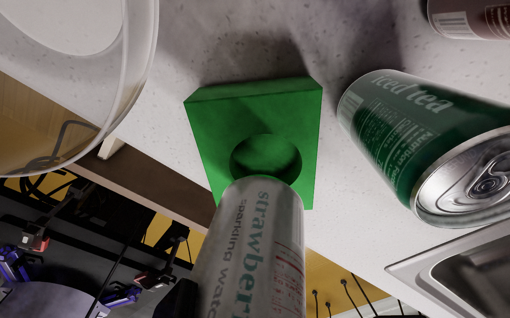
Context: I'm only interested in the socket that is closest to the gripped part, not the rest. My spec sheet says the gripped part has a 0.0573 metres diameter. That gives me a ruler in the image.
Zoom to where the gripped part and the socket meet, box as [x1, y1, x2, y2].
[150, 58, 410, 318]
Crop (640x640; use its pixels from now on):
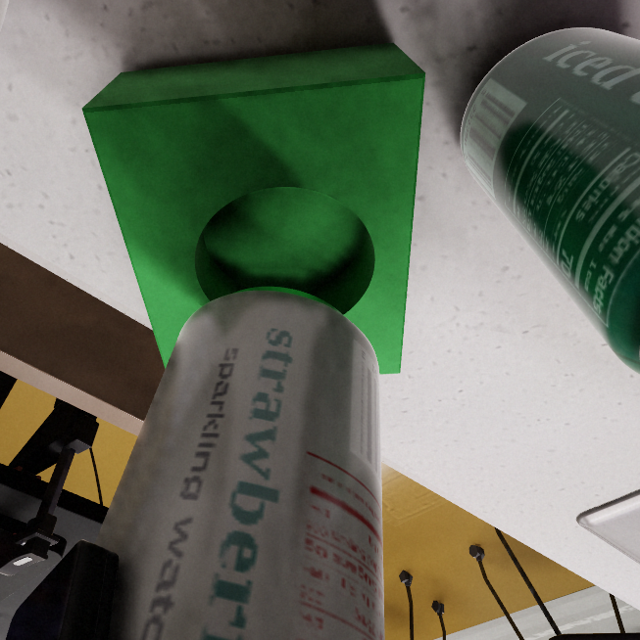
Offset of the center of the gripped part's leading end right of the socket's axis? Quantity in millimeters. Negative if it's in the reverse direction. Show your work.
Leading end at [280, 341], socket at [284, 267]
Gap along the axis ≈ 23.4 mm
Pushed straight in, it lands at [279, 292]
Its miss has a component of 5.1 px left
Scale that way ≈ 3.0 px/mm
Offset = 5.1 / 3.0 = 1.7 mm
Answer: -1.7
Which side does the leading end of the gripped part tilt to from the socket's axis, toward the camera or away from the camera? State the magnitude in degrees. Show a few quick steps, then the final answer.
If it were straight, the gripped part would be seen about 45° from end-on
It's seen about 51° from end-on
Its back end leans 51 - 45 = 6° away from the camera, so its leading end points toward the camera
Answer: toward, 6°
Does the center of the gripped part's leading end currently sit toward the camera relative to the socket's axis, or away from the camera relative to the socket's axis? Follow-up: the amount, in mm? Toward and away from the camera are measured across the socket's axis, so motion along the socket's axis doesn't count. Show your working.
Leading end at [280, 341], socket at [284, 267]
Gap along the axis ≈ 23.4 mm
Pushed straight in, it lands at [279, 292]
Its miss has a component of 24.4 px away from the camera
Scale that way ≈ 2.37 px/mm
Offset = 24.4 / 2.37 = 10.3 mm
Answer: away, 10.3 mm
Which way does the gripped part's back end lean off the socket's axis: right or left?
left
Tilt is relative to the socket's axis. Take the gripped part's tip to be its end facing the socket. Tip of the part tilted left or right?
Right
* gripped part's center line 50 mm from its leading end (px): [246, 519]
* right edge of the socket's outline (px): [374, 266]
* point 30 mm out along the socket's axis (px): [285, 332]
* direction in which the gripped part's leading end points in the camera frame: [0.18, -0.62, 0.76]
